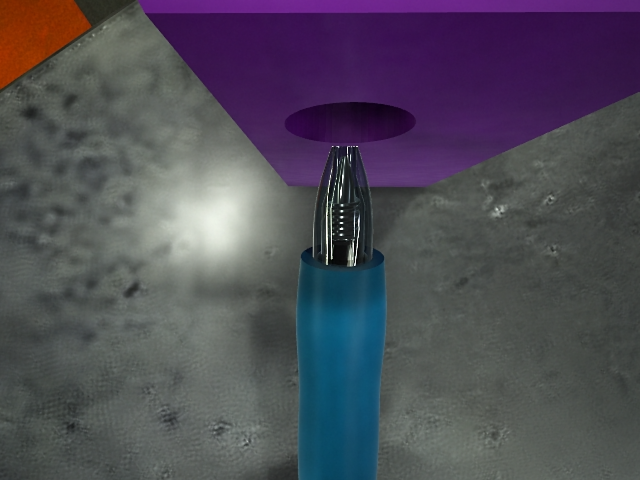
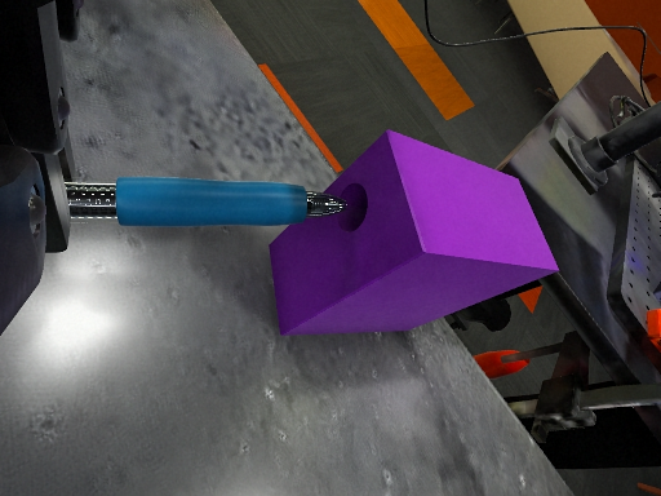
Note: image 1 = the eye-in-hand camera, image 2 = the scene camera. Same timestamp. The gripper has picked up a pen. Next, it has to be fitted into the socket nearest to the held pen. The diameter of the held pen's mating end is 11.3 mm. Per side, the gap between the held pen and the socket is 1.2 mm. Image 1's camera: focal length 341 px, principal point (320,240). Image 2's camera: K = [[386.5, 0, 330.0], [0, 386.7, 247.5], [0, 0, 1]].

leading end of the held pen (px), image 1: (344,146)
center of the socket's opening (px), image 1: (349,126)
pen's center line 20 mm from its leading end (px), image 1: (341,314)
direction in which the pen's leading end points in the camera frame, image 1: [0.00, -0.96, -0.29]
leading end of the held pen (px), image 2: (344,205)
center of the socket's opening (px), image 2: (351,207)
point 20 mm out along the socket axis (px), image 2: (287,194)
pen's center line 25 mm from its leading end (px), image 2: (252,203)
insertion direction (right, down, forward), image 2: [0.81, 0.10, 0.58]
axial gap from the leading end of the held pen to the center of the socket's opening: 2 mm
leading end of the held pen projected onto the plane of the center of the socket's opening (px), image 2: (350,206)
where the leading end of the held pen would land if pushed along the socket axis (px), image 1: (344,126)
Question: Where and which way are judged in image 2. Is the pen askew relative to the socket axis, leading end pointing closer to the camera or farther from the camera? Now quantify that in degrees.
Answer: 12.4 degrees closer
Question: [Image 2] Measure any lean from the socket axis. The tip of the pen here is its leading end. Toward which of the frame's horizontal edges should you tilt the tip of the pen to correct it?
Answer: Toward the bottom edge
